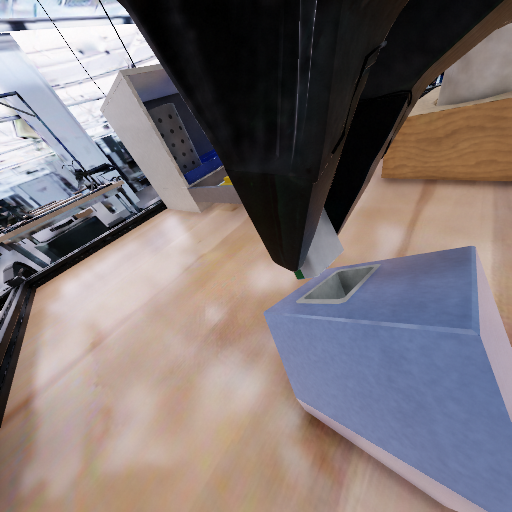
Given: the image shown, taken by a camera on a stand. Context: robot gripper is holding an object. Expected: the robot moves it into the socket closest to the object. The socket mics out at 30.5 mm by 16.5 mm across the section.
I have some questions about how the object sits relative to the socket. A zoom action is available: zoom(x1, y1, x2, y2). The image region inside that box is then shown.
zoom(280, 190, 430, 340)
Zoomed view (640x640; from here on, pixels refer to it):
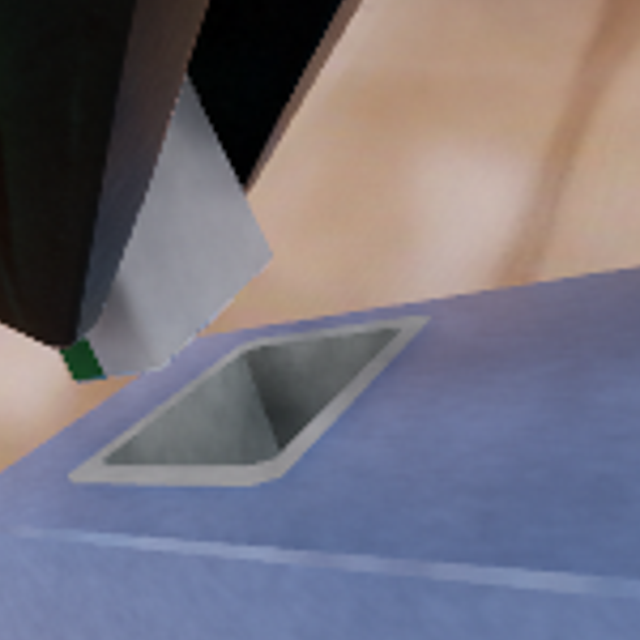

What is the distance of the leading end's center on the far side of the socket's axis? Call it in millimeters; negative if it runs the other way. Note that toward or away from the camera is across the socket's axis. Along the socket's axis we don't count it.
3.0

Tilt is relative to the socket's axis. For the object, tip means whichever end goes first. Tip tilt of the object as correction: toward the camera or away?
As correction, the tip should be tilted 5° toward the camera.
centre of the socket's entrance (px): [255, 393]
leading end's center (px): [179, 321]
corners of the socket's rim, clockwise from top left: [93, 466], [247, 348], [405, 326], [268, 465]
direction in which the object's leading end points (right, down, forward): [0.46, 0.89, 0.07]
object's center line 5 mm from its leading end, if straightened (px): [161, 274]
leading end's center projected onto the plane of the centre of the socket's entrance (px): [207, 397]
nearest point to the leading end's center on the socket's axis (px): [225, 313]
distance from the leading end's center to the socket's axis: 5.1 mm
